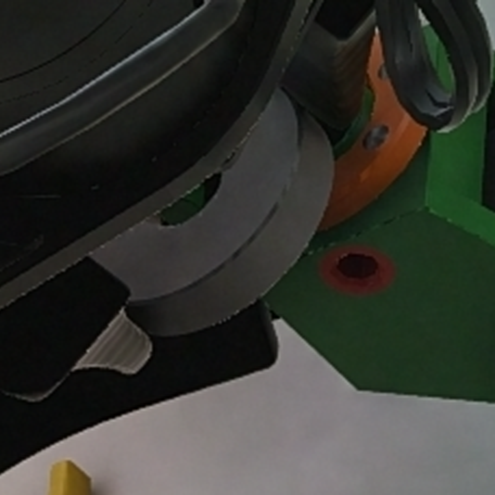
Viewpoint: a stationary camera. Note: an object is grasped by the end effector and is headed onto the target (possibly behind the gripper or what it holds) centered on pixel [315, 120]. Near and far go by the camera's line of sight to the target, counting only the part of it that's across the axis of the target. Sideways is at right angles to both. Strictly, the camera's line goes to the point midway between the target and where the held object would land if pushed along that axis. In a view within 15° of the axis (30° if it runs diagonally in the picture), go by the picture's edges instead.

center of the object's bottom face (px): [218, 221]
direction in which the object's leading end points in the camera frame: [0.64, 0.52, 0.57]
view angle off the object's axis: 53°
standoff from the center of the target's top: 4 mm
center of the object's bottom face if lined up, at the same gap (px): [300, 105]

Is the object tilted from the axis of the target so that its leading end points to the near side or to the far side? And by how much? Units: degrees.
3° to the far side

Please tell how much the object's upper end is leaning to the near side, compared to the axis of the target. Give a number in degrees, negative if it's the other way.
3
